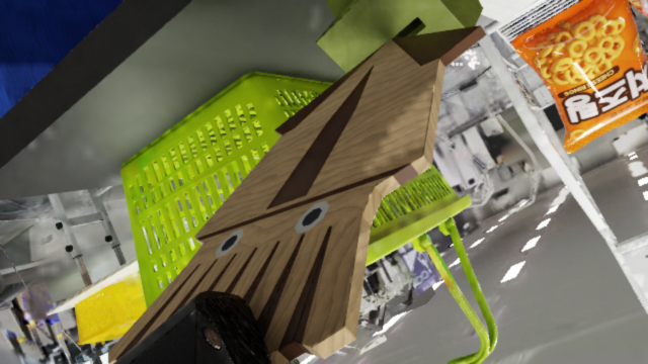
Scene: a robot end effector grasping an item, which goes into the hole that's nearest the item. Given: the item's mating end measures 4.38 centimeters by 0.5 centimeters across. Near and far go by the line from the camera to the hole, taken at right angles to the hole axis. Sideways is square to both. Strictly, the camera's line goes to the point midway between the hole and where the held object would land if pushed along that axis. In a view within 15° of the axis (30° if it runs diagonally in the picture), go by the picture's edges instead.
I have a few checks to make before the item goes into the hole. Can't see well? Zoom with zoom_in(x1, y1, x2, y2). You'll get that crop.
zoom_in(170, 0, 460, 290)
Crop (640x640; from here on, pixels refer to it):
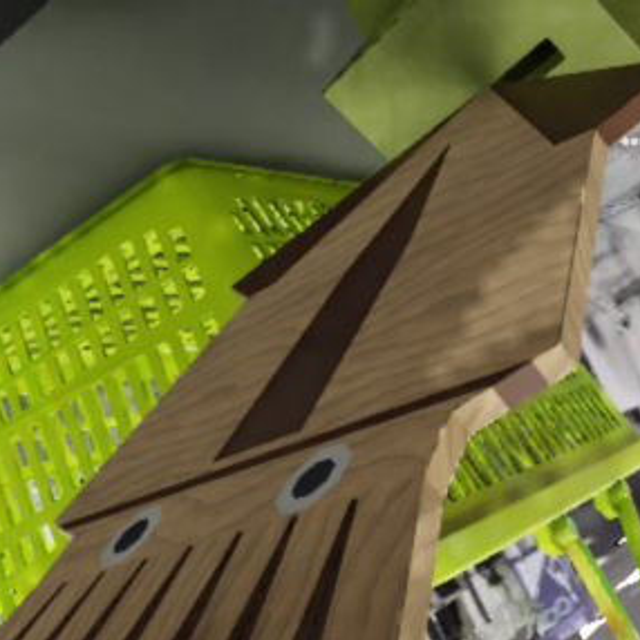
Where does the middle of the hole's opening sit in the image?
(490, 103)
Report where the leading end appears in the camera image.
(493, 94)
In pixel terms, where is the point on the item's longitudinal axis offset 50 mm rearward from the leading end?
(419, 210)
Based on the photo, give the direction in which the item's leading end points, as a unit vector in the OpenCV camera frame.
[0.39, -0.66, 0.64]
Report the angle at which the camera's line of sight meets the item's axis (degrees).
34°
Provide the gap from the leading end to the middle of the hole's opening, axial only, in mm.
2.2 mm
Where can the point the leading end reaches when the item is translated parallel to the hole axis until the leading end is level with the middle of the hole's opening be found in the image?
(495, 89)
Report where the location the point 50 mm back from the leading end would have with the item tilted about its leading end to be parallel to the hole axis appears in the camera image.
(421, 205)
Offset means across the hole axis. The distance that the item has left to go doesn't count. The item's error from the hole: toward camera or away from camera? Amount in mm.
Toward camera, 3.9 mm.
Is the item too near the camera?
Yes
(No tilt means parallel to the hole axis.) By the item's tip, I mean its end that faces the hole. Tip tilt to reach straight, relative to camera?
2° away from the camera.
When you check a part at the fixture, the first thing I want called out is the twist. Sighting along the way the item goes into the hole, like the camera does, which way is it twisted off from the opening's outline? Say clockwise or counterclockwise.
clockwise
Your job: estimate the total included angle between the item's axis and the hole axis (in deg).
2°
